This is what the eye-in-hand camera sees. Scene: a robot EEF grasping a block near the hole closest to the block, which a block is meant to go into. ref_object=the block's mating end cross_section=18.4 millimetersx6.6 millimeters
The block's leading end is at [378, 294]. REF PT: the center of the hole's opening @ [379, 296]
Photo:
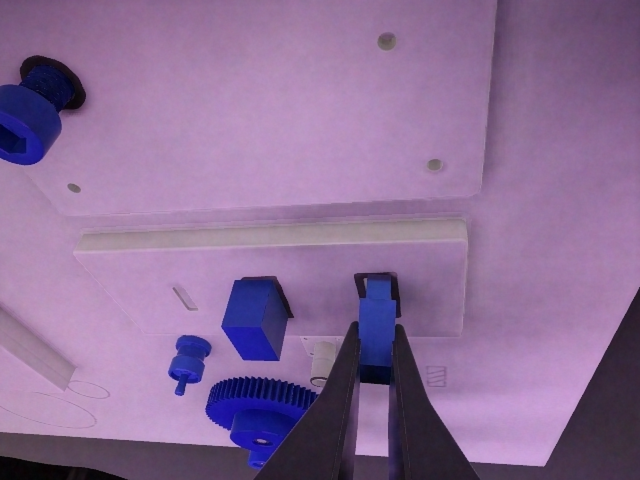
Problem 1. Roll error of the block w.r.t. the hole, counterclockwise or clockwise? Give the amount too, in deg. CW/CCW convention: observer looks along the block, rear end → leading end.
clockwise, 7 degrees
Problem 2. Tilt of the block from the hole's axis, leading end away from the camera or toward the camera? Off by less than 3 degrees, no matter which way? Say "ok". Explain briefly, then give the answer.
Leading end at [378, 294]
20 mm back along its center line: [375, 354]
If it were straight, that would be at [375, 356]
The difference has a component of 2.2 px toward the camera
At about 1.74 px/mm, that's 2.2 / 1.74 = 1.3 mm
Its rear end leans asin(1.3 / 20) = 4° that way, so its leading end points away from the camera
Answer: away
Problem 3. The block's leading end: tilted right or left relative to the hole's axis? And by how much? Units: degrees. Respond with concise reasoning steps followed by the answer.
Leading end at [378, 294]
20 mm back along its center line: [375, 354]
If it were straight, that would be at [375, 356]
The difference has a component of 0.2 px left
At about 3.77 px/mm, that's 0.2 / 3.77 = 0.1 mm
Its rear end leans asin(0.1 / 20) = 0° that way
Answer: 0 degrees
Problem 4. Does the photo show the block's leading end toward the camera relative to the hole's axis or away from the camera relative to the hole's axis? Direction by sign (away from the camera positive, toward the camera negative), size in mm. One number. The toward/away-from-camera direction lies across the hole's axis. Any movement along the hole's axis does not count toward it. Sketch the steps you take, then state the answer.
Leading end at [378, 294], hole at [379, 296]
Gap along the axis ≈ 1.6 mm
Pushed straight in, it lands at [378, 290]
Its miss has a component of 6.7 px toward the camera
Scale that way ≈ 1.88 px/mm
Offset = 6.7 / 1.88 = 3.6 mm
Answer: -3.6
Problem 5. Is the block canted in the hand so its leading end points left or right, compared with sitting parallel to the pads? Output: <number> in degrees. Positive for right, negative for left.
1
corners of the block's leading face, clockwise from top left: [367, 273], [391, 275], [388, 313], [366, 312]
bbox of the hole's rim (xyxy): [362, 277, 393, 314]
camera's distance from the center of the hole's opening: 14.8 cm
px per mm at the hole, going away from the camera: 1.8
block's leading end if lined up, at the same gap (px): [378, 301]
